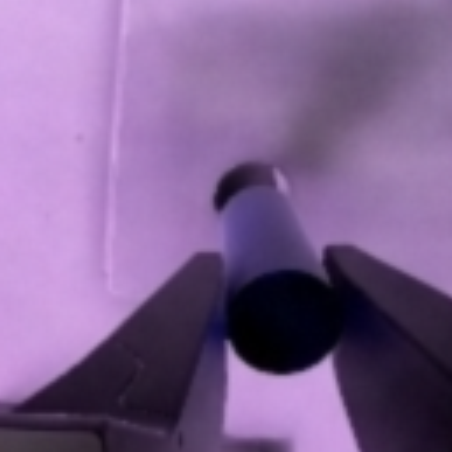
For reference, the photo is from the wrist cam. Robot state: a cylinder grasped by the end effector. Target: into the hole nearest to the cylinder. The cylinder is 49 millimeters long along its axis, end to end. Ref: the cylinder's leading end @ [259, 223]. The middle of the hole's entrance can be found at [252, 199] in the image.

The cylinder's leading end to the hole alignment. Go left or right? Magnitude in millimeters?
Right, 1.4 mm
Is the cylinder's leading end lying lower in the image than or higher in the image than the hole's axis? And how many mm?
Lower, 1.1 mm
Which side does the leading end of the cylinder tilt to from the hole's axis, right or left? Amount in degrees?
Right, 6°
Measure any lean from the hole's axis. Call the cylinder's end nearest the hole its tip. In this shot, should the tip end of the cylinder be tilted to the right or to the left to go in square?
It should be tilted to the left.
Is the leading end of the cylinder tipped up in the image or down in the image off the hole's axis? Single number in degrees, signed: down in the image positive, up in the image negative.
-1
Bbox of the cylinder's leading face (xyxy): [219, 185, 299, 260]
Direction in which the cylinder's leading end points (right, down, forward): [-0.01, -0.06, 1.00]
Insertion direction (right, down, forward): [-0.13, -0.04, 0.99]
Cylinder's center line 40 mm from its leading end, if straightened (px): [309, 292]
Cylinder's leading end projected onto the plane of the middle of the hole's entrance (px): [246, 204]
